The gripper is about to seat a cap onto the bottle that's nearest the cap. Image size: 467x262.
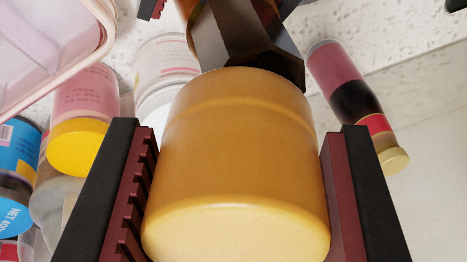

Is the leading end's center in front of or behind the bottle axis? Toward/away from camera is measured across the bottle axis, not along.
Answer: In front
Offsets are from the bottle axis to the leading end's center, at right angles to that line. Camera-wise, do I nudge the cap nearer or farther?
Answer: farther
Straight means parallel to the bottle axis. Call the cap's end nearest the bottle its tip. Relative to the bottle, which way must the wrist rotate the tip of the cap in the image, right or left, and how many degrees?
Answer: Left, 15 degrees
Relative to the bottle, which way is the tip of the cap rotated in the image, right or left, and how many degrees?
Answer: Right, 15 degrees
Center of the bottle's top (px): (258, 91)
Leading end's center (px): (240, 123)
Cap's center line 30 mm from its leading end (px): (235, 242)
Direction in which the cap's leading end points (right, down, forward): [0.02, -0.78, 0.62]
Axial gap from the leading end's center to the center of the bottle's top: 15 mm
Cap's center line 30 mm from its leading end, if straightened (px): (279, 238)
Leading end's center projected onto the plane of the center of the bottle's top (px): (227, 84)
